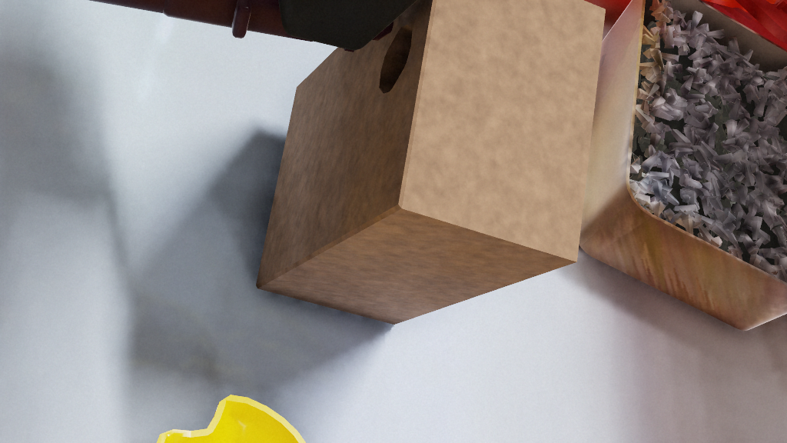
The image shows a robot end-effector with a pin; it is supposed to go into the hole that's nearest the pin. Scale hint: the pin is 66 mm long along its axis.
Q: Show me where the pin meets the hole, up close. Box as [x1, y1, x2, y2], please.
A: [140, 0, 430, 290]
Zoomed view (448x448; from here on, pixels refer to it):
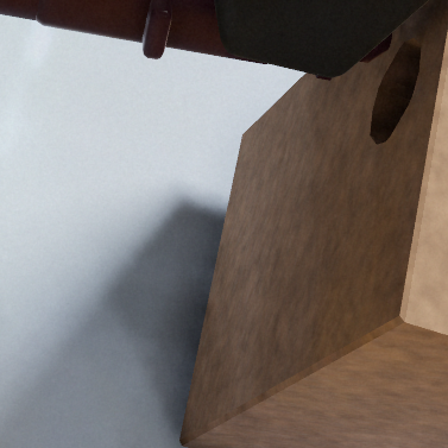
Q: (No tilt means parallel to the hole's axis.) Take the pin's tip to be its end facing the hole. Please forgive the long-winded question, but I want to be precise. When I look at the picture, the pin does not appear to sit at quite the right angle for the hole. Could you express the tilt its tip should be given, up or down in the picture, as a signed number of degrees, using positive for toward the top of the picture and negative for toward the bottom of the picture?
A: -9°
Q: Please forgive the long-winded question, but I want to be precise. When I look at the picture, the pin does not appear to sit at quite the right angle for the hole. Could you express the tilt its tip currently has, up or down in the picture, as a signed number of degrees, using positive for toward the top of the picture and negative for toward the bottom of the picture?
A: +9°
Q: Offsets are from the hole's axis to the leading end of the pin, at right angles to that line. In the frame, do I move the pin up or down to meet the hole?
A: down
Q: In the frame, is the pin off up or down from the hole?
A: up
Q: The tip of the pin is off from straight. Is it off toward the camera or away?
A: toward
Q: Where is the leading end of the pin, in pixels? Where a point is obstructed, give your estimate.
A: (389, 40)
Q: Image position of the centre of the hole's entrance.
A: (395, 91)
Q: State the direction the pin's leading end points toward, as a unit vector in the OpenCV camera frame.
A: [0.96, 0.13, 0.26]
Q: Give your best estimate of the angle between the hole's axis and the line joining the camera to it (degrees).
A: 72°
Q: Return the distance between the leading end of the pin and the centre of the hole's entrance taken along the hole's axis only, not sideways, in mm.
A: 2.5 mm
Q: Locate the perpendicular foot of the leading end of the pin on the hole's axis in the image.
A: (375, 84)
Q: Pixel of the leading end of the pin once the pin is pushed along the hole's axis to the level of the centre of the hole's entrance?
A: (408, 47)
